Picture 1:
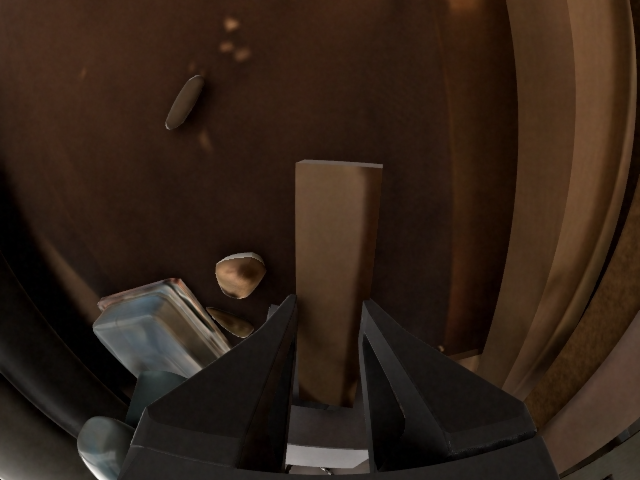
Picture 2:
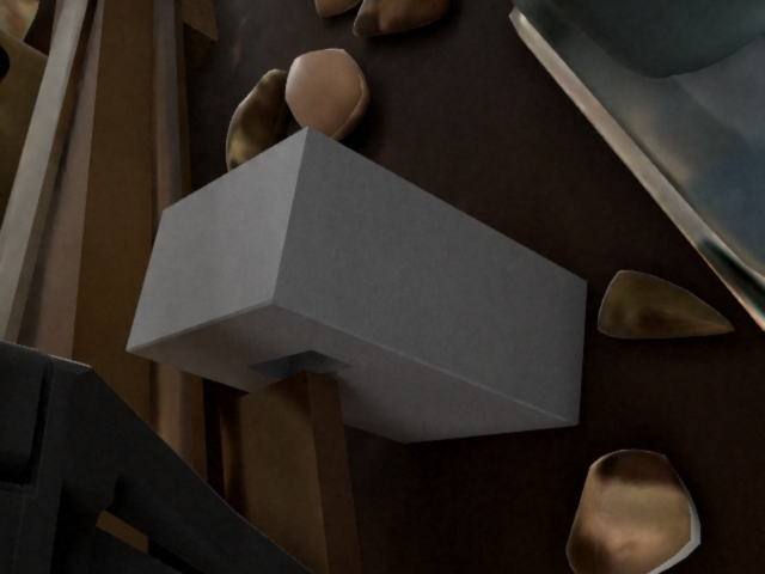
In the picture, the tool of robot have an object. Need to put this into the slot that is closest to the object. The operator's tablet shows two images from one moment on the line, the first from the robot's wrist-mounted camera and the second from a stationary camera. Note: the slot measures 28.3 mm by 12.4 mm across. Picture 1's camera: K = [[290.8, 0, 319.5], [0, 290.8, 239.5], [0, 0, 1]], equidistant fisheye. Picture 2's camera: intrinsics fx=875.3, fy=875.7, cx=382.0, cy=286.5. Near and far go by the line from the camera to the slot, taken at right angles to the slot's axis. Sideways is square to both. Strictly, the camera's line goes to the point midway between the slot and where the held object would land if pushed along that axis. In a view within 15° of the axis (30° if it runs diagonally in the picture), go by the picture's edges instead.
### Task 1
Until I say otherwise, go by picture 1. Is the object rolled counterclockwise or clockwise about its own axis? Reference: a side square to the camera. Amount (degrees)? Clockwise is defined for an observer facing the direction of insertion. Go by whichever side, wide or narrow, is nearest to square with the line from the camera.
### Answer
8° clockwise
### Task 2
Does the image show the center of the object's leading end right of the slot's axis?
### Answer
yes
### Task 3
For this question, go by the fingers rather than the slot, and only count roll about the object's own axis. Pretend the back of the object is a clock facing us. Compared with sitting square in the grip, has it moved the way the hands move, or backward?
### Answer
It has moved the way the hands move, 12°.
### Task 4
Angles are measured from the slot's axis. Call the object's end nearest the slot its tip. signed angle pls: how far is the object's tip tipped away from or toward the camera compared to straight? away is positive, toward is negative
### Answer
-2°
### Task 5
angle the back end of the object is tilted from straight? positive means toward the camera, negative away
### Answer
-2°
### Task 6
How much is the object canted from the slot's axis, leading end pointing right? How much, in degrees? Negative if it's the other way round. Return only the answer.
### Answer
17
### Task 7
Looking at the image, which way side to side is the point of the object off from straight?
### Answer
Right
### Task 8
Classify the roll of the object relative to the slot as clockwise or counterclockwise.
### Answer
clockwise
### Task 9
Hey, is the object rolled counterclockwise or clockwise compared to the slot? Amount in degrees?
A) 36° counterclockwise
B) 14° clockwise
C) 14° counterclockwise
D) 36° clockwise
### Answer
B
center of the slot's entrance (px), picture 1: [314, 398]
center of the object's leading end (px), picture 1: [327, 395]
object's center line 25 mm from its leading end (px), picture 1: [330, 363]
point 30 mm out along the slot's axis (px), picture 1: [331, 369]
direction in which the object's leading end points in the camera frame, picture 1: [-0.02, 0.93, 0.37]
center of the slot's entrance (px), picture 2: [297, 366]
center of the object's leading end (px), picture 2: [277, 393]
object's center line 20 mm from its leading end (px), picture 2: [285, 476]
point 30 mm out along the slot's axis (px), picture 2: [273, 495]
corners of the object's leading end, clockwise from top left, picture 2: [219, 406], [305, 369], [337, 379], [252, 415]
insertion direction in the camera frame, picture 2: [0.14, -0.92, 0.37]
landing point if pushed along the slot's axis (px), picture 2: [282, 368]
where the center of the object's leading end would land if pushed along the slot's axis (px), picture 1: [324, 400]
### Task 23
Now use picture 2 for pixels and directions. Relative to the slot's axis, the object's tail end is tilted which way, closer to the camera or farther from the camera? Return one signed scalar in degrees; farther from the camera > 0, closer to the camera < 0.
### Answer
-7
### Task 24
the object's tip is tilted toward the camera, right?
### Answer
no
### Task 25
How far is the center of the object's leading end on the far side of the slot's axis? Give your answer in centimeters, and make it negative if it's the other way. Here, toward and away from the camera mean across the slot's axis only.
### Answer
0.4
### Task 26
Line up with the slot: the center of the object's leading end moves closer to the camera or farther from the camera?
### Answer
closer
